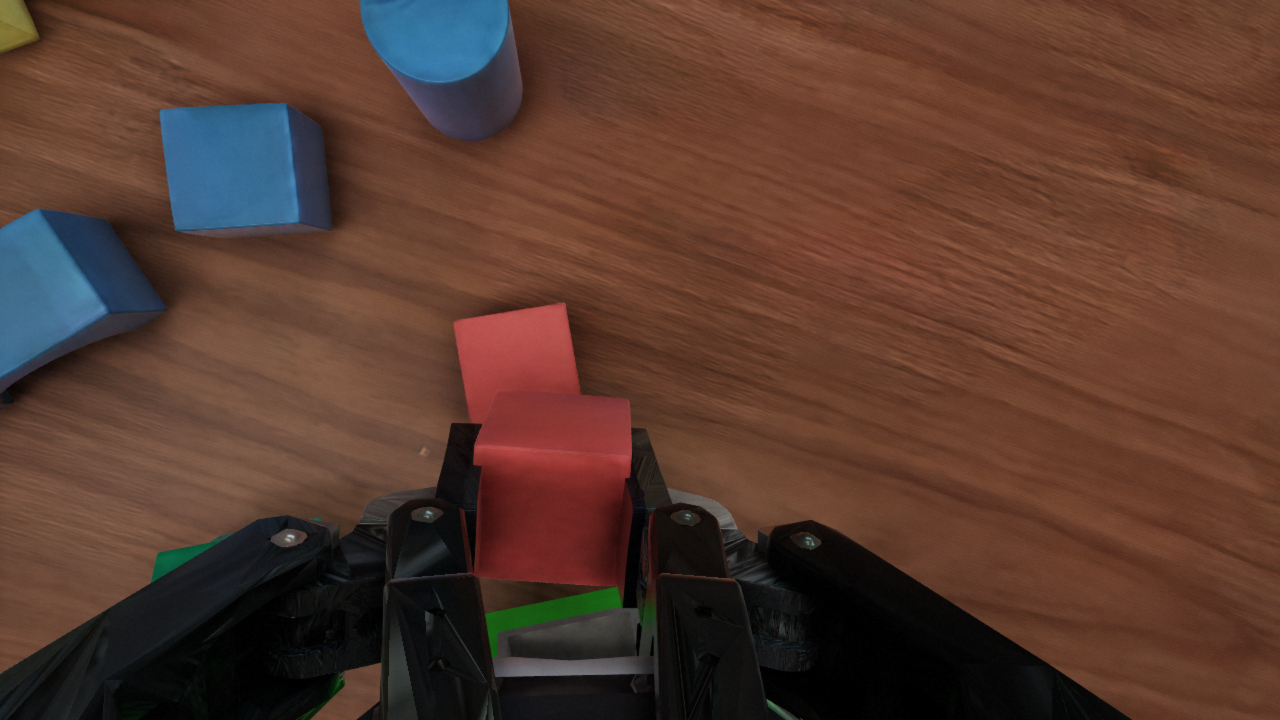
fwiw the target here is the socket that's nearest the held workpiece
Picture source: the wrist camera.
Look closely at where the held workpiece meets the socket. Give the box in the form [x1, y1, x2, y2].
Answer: [380, 310, 790, 720]
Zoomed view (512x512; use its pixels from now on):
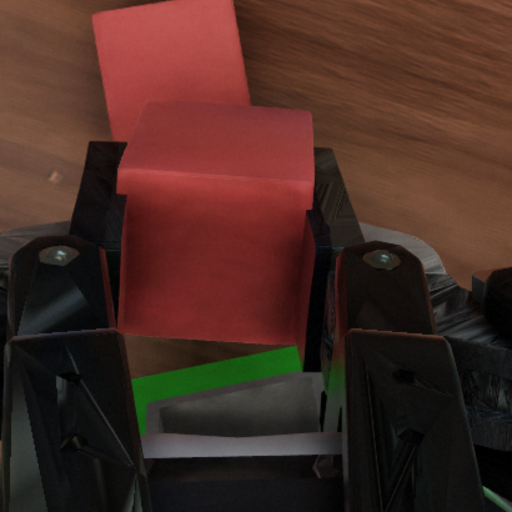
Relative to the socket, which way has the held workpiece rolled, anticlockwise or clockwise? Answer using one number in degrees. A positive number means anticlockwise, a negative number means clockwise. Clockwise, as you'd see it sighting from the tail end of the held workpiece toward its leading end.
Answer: -7
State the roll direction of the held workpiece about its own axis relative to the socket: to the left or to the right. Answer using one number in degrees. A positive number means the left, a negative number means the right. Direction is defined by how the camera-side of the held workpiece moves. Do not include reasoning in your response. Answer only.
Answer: 7
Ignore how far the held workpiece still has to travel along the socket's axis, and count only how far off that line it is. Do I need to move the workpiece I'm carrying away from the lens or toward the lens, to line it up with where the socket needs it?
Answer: I need to move it toward the lens.
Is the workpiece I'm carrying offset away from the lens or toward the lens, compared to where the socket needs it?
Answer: It's offset away from the lens.
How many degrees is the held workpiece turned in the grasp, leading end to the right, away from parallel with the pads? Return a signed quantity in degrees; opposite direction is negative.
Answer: 0
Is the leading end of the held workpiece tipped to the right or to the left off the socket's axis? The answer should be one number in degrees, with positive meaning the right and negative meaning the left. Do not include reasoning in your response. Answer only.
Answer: -13
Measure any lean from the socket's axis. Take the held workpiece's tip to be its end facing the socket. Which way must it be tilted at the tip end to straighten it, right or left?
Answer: right
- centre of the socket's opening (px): [241, 445]
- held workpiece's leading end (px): [212, 290]
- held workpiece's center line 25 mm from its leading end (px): [221, 155]
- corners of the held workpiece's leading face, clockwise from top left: [140, 241], [297, 252], [297, 347], [110, 335]
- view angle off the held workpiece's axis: 59°
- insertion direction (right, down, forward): [0.13, 0.94, 0.31]
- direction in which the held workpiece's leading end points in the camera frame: [-0.09, 0.95, 0.31]
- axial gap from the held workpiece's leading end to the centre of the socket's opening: 30.8 mm
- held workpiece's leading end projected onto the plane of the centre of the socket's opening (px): [241, 439]
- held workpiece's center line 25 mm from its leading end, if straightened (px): [186, 156]
